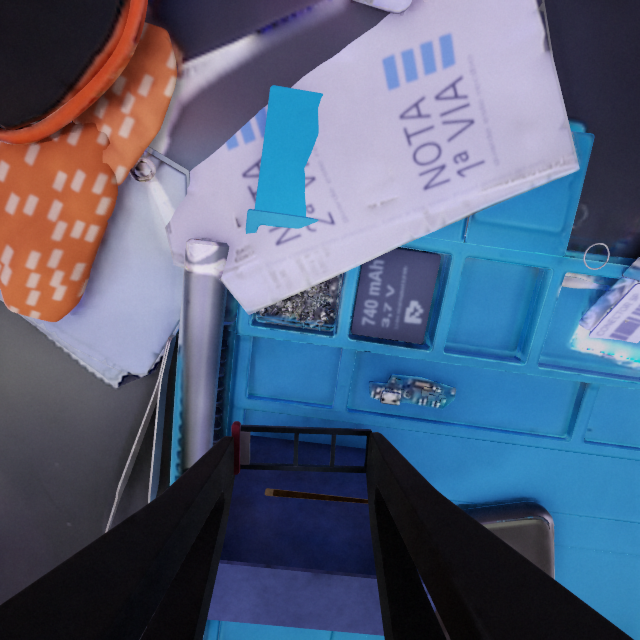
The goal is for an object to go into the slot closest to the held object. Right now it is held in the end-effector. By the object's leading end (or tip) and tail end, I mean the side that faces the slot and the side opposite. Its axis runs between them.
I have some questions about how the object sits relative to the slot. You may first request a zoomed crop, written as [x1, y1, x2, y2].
[130, 270, 500, 640]
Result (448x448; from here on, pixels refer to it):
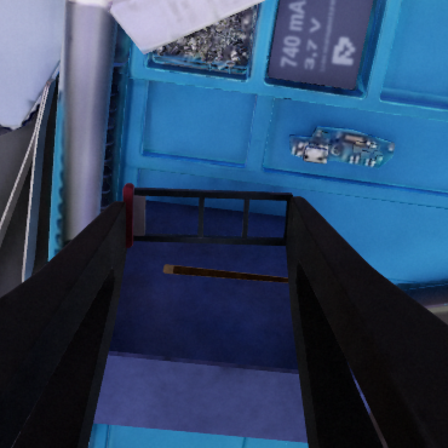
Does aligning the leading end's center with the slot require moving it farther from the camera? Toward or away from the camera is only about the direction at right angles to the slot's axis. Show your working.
Leading end at x=206, y=248, slot at x=240, y=276
Gap along the axis ≈ 24.7 mm
Pushed straight in, it lands at x=194, y=330
Its miss has a component of 61.1 px closer to the camera
Scale that way ≈ 2.62 px/mm
Offset = 61.1 / 2.62 = 23.3 mm
=> Yes
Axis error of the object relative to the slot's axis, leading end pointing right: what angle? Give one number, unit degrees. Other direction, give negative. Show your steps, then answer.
Leading end at x=206, y=248
10 mm back along its center line: x=208, y=211
If it were straight, that would be at x=211, y=212
The difference has a component of 3.8 px left
At about 4.1 px/mm, that's 3.8 / 4.1 = 0.9 mm
Its tail end leans asin(0.9 / 10) = 5° that way, so its leading end points right
=> 5
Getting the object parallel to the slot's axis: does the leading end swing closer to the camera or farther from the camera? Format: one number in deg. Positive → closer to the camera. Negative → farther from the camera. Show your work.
If it were straight, the object would be seen about 54° from end-on
It's seen about 55° from end-on
Its tail end leans 55 - 54 = 1° farther from the camera, so its leading end points closer to the camera
=> -1
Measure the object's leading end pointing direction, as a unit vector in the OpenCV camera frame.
[-0.05, 0.98, 0.20]
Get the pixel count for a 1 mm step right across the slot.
3.2
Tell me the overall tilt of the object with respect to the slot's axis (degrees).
5
